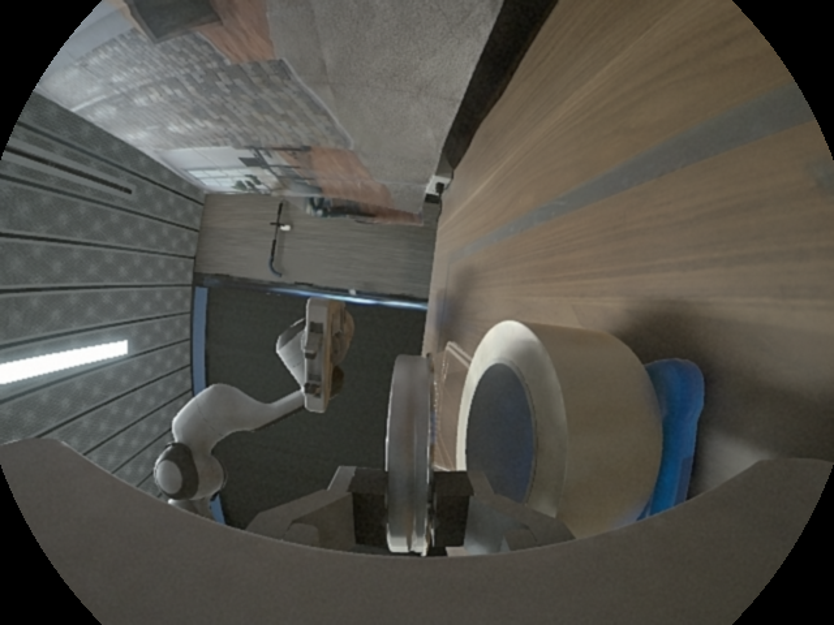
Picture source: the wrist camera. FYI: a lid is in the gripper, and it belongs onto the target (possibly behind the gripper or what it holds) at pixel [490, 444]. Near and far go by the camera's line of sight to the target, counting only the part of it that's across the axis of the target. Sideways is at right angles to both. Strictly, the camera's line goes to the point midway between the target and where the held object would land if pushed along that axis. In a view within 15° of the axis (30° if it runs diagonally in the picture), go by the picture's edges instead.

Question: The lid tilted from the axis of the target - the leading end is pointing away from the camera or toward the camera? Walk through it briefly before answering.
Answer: If it were straight, the lid would be seen about 79° from end-on
It's seen about 86° from end-on
Its rear end leans 86 - 79 = 7° away from the camera, so its leading end points toward the camera
Final answer: Toward
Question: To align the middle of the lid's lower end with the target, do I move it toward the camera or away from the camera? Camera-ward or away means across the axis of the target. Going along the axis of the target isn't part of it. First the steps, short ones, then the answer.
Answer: Leading end at (427, 454), target at (490, 444)
Gap along the axis ≈ 30.7 mm
Pushed straight on, it lands at (495, 454)
Its miss has a component of 5.1 px toward the camera
Scale that way ≈ 0.86 px/mm
Offset = 5.1 / 0.86 = 5.9 mm
Final answer: Away
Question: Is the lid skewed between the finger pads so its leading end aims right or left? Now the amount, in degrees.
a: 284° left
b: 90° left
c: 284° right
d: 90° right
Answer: d
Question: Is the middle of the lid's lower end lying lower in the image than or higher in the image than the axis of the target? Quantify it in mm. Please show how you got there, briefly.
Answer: Leading end at (427, 454), target at (490, 444)
Gap along the axis ≈ 30.7 mm
Pushed straight on, it lands at (495, 454)
Its miss has a component of 9.7 px down in the image
Scale that way ≈ 2.15 px/mm
Offset = 9.7 / 2.15 = 4.5 mm
Final answer: Lower, 4.5 mm
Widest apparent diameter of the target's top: 250 px
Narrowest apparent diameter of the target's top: 108 px
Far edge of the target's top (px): (455, 446)
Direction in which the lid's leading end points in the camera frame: [1.00, 0.04, 0.01]
